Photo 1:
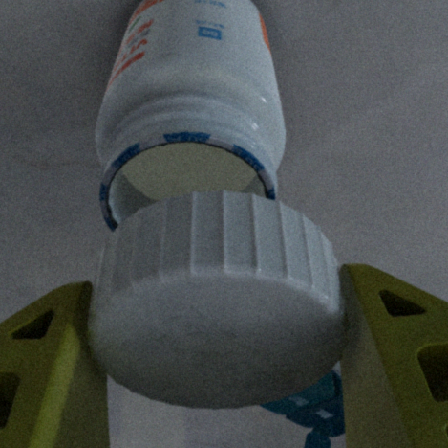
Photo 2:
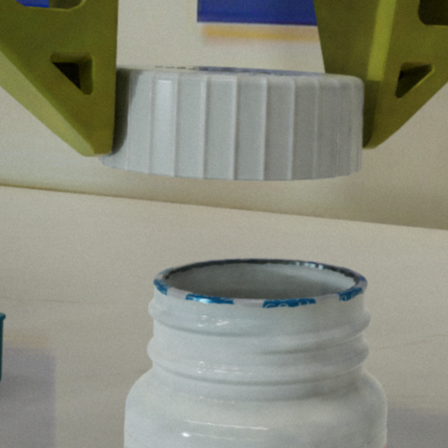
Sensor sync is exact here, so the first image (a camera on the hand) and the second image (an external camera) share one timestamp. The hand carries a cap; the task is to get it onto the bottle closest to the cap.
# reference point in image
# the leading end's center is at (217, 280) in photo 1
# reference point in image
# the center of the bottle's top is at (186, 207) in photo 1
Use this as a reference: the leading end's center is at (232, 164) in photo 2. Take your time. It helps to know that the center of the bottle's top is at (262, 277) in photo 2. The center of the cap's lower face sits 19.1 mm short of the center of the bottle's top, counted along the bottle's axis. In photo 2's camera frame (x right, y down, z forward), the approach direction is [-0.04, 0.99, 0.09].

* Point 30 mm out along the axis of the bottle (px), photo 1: (183, 335)
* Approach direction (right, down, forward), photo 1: [-0.08, -0.76, 0.65]
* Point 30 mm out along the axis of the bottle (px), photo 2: (266, 98)
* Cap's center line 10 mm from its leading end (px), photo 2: (234, 103)
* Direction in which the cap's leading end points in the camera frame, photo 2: [-0.05, 0.99, 0.10]
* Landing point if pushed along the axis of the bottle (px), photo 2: (229, 279)
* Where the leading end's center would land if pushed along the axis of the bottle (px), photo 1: (215, 204)
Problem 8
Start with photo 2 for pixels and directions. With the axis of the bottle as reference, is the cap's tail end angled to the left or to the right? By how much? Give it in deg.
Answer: 1 deg right
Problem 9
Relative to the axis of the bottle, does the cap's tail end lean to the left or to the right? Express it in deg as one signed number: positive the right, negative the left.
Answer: +1
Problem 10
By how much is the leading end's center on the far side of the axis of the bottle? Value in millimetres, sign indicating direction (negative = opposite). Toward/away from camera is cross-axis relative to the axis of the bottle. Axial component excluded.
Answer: -2
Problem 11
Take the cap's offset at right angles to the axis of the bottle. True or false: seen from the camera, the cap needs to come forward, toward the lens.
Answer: False
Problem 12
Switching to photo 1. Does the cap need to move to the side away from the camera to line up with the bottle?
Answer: Yes
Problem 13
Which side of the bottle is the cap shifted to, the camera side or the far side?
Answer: The camera side, 1 mm.
